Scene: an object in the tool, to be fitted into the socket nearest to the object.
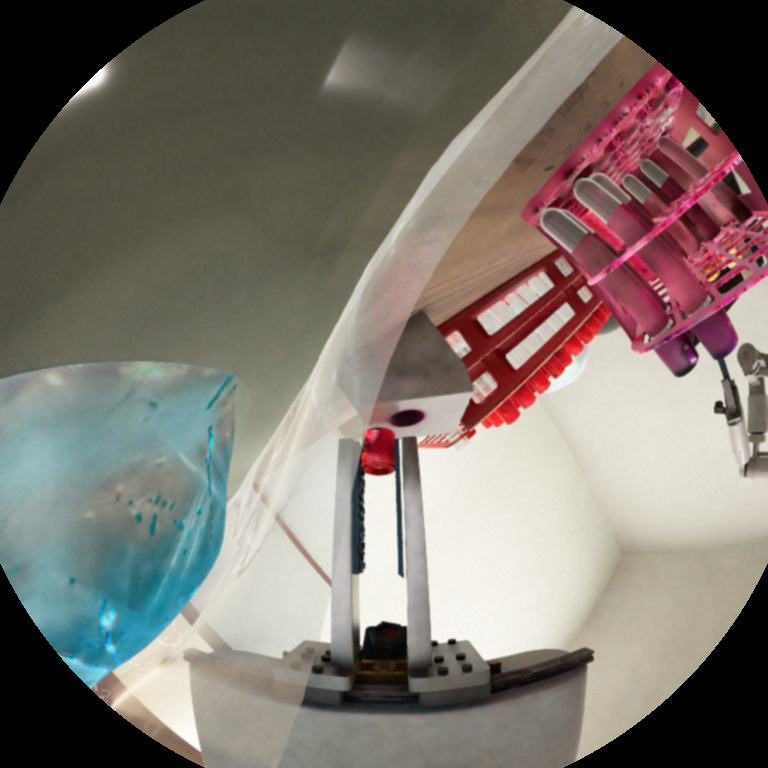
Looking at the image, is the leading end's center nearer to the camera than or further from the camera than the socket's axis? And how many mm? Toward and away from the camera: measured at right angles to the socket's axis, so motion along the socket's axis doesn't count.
nearer, 4.3 mm

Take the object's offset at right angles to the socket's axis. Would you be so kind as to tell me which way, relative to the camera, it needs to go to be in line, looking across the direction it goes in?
Away from the camera

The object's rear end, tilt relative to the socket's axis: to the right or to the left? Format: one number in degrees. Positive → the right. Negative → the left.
-6

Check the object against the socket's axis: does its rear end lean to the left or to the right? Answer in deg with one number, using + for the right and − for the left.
-6

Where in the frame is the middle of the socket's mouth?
[407, 418]

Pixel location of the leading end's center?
[378, 435]

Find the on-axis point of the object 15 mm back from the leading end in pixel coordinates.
[378, 467]

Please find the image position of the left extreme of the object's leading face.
[362, 436]

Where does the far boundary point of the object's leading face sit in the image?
[380, 442]

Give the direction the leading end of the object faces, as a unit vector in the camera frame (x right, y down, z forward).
[-0.01, -0.78, 0.63]

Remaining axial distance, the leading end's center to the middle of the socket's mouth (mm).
8.0 mm

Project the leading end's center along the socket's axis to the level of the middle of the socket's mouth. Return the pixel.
[376, 419]

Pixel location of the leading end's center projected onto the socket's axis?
[409, 434]

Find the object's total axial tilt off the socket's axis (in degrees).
8°
